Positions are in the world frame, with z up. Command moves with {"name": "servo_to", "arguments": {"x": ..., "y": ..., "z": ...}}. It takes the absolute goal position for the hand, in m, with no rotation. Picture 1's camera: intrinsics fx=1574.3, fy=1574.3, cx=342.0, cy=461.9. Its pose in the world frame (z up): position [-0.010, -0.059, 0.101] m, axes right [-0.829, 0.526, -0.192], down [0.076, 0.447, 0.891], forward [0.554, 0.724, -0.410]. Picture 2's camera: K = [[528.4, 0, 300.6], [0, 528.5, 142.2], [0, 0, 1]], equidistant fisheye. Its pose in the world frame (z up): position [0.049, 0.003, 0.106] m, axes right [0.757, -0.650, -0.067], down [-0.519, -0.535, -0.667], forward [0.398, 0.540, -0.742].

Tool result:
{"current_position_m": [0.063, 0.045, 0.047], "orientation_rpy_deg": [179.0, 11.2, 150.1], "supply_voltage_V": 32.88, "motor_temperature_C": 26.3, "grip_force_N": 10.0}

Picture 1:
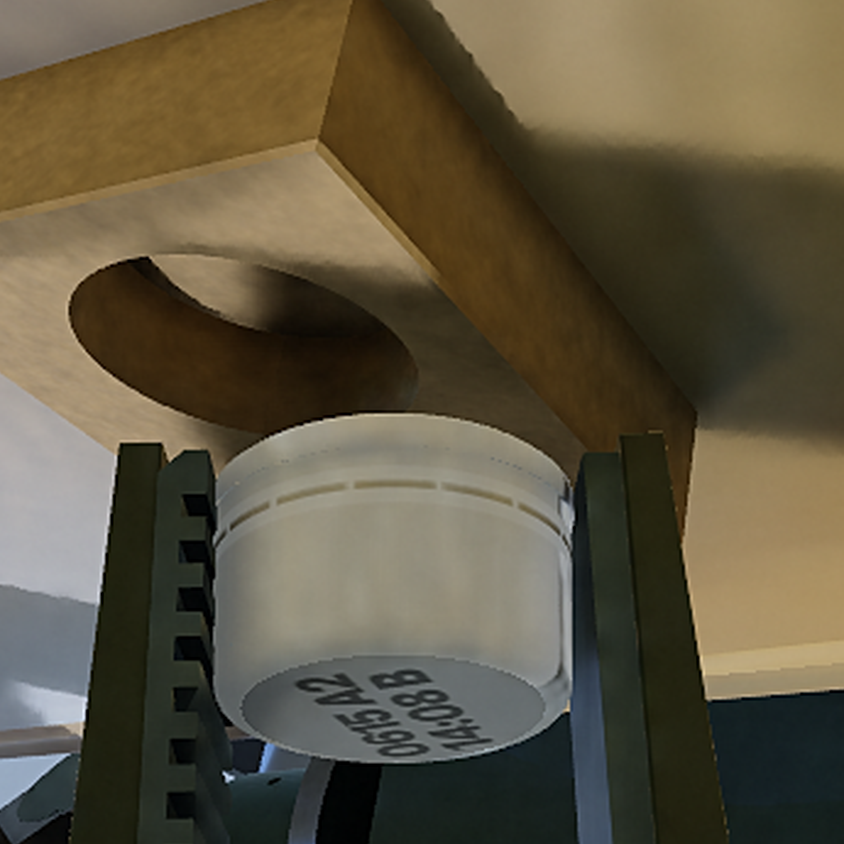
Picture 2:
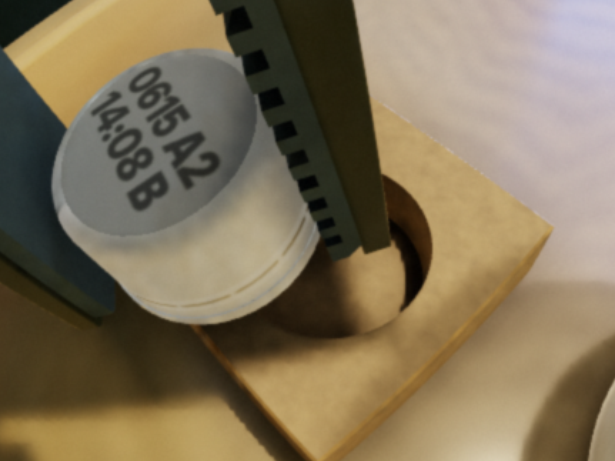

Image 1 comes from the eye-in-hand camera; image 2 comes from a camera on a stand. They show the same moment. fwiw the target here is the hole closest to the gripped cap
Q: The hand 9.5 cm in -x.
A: {"name": "servo_to", "arguments": {"x": -0.032, "y": 0.045, "z": 0.047}}
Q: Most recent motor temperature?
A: 26.3 C
